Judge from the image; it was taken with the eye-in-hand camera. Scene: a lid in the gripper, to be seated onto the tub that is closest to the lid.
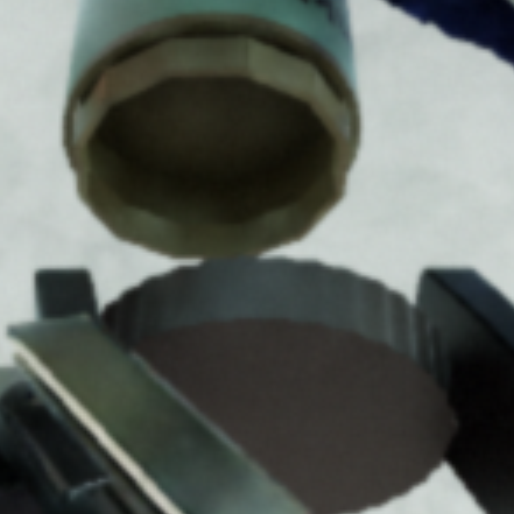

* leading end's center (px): (258, 371)
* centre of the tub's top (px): (208, 173)
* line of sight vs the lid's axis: 54°
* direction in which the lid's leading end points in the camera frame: [0.14, -0.74, 0.66]
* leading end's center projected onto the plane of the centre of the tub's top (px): (254, 188)
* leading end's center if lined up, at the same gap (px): (206, 355)

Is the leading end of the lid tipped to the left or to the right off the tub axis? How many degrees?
1° right

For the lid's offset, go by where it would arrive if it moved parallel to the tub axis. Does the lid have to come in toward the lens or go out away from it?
in

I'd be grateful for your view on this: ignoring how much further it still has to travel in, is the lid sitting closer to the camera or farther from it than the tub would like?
farther
